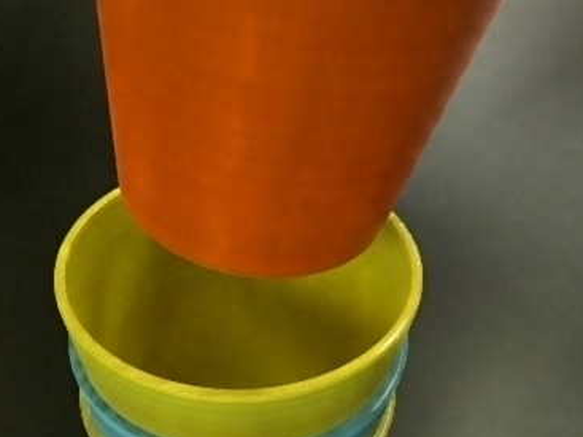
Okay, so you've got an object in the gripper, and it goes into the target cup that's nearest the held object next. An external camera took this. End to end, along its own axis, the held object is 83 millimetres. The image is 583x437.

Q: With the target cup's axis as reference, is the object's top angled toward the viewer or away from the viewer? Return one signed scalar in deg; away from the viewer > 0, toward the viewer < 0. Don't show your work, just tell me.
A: 1
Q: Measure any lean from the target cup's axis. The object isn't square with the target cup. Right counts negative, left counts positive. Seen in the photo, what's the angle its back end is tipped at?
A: -8°
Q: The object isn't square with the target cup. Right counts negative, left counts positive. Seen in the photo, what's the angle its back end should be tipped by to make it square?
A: 8°
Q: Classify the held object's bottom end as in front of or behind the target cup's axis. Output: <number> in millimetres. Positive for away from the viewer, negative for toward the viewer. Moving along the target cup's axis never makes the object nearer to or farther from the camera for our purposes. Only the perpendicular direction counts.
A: 6.1
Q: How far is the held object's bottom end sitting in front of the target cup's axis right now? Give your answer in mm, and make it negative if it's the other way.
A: -6.1
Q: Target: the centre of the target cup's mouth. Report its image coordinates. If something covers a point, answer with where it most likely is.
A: (236, 261)
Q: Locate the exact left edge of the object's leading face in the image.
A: (120, 181)
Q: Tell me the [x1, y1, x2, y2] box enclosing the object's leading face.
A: [119, 126, 380, 282]
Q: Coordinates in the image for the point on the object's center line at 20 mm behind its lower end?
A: (267, 108)
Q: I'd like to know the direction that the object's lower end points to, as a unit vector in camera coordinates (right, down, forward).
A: [-0.10, 0.68, 0.73]
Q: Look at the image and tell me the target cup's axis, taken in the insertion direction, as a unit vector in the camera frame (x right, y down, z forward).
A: [0.04, 0.67, 0.74]
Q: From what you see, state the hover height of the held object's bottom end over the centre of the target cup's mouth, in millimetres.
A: 12.2
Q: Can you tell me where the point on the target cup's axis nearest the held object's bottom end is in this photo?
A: (236, 214)
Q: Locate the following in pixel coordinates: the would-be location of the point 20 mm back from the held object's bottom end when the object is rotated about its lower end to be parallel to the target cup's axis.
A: (252, 108)
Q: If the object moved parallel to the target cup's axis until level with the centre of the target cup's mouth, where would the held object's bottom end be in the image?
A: (250, 243)
